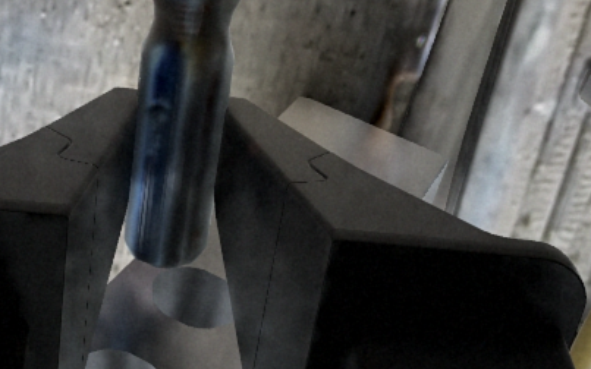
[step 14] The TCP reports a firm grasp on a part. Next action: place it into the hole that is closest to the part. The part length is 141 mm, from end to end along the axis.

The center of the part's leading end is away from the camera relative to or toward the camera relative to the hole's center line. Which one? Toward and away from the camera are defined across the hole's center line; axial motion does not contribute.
away
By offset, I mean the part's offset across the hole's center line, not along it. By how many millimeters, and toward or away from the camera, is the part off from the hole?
6 mm away from the camera.
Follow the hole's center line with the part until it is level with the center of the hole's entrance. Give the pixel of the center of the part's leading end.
(159, 264)
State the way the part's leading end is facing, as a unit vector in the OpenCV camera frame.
[-0.08, 0.85, 0.52]
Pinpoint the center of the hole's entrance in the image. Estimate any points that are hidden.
(195, 296)
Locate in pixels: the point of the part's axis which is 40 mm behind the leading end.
(189, 50)
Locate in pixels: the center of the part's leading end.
(162, 253)
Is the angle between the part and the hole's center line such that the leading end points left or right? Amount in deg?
right, 6°
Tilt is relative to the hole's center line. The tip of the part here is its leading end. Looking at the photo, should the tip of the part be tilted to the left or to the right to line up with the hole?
To the left.
